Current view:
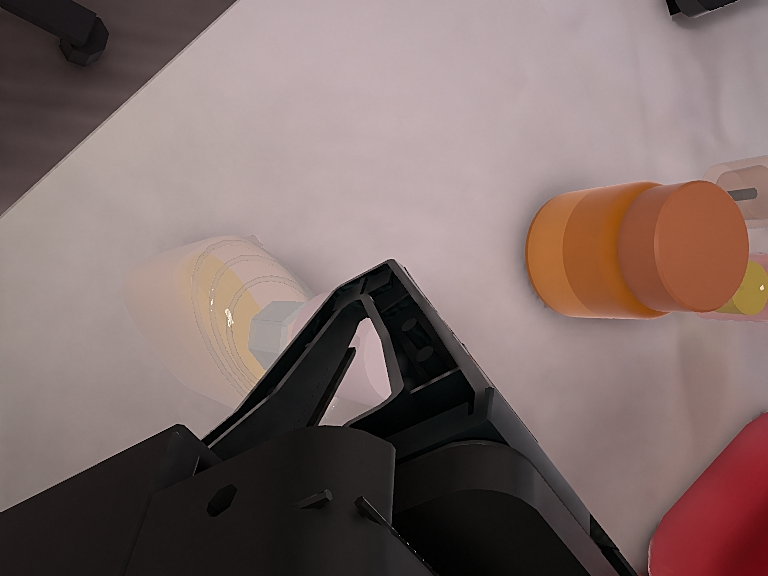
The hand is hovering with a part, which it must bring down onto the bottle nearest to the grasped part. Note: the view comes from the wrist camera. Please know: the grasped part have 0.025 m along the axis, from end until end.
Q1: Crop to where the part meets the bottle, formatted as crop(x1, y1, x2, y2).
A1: crop(250, 270, 410, 430)
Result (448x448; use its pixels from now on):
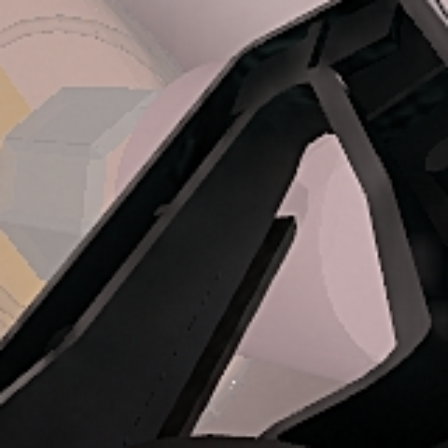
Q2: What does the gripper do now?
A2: Tilt the part's back end 10 deg closer to the camera, pivoting on its leading end. Move the part 2.5 mm closer to the camera. Then slide it straight on.
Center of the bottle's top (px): [185, 199]
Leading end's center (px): [239, 203]
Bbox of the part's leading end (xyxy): [113, 57, 356, 349]
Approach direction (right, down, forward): [-0.46, 0.01, 0.89]
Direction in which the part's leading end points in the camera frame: [-0.61, -0.02, 0.80]
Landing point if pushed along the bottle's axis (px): [216, 200]
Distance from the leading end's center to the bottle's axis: 2.5 mm
